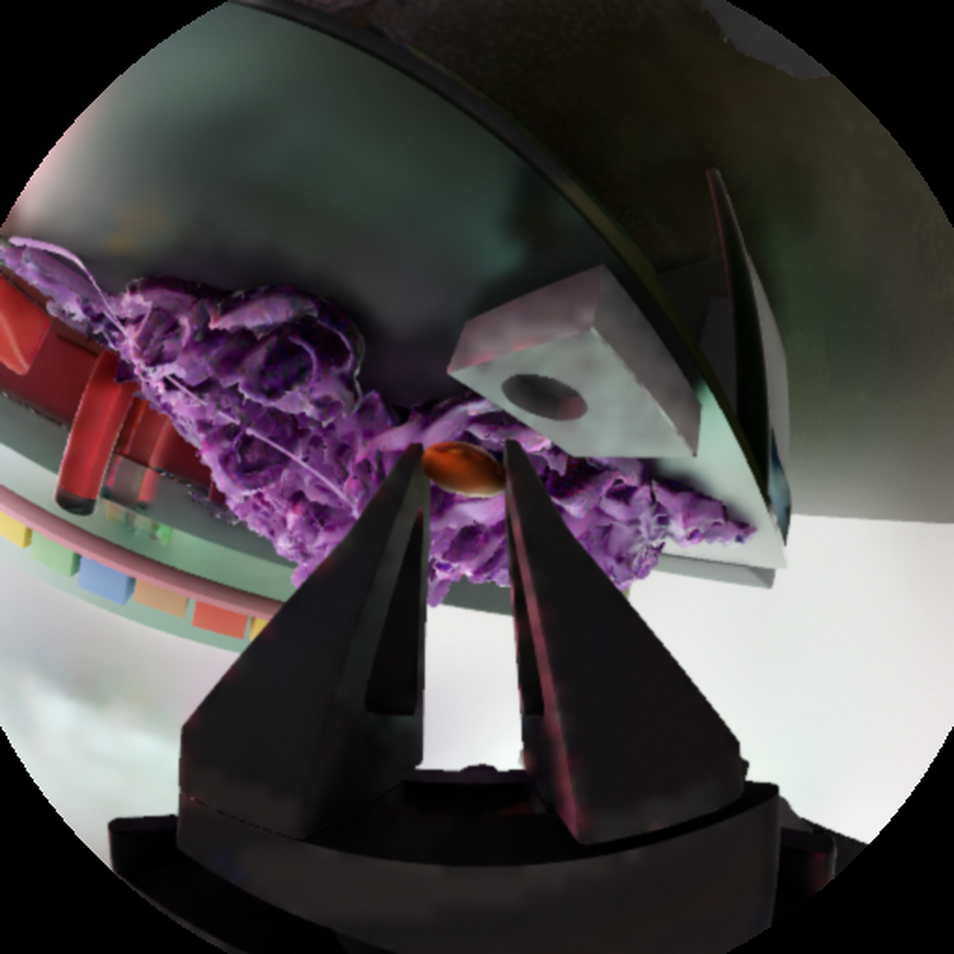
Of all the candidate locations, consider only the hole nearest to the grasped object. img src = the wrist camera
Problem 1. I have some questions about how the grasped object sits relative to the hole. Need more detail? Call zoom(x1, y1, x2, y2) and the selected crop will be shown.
zoom(380, 280, 660, 560)
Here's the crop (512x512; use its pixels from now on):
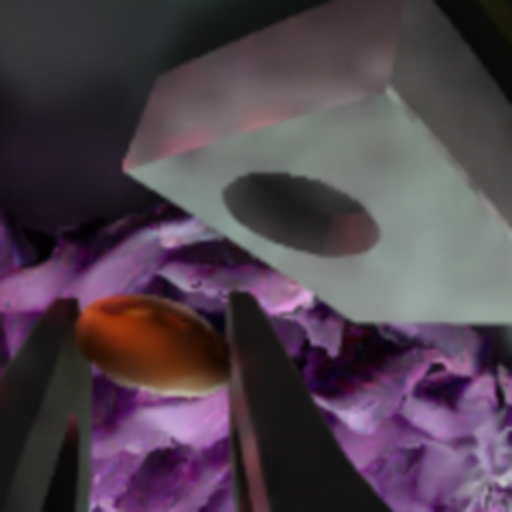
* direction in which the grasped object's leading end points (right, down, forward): [0.26, -0.94, 0.22]
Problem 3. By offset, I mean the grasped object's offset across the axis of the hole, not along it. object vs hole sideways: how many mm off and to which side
14 mm, left
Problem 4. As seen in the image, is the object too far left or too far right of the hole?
Too far left
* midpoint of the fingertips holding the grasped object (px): (155, 325)
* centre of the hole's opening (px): (301, 218)
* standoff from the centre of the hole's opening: 1.7 cm
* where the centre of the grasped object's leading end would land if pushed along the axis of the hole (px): (203, 192)
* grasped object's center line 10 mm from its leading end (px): (147, 373)
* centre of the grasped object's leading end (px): (167, 301)
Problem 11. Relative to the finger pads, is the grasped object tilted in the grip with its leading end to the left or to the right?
right
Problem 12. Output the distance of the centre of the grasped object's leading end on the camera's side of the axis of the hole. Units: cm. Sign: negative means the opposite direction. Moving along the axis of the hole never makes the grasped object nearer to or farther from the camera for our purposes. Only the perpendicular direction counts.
-0.1
